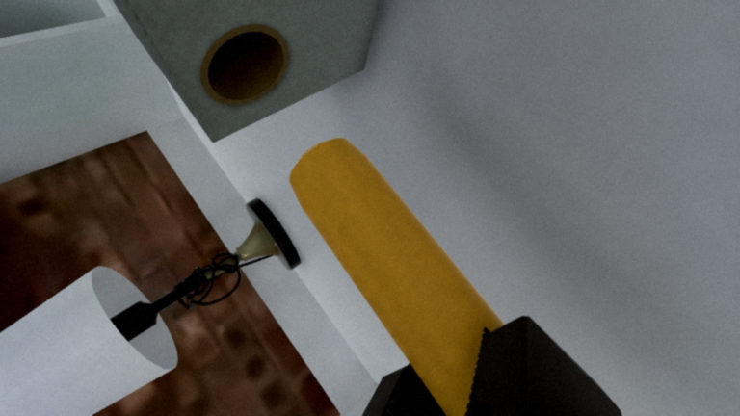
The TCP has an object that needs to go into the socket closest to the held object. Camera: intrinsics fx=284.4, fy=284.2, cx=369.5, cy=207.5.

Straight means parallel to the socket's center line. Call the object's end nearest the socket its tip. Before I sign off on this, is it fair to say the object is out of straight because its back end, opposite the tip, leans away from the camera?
No
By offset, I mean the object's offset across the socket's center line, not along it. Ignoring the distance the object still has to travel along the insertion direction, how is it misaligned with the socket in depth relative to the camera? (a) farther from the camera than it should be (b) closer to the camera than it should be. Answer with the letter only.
b
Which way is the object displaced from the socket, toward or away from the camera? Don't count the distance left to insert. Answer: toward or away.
toward
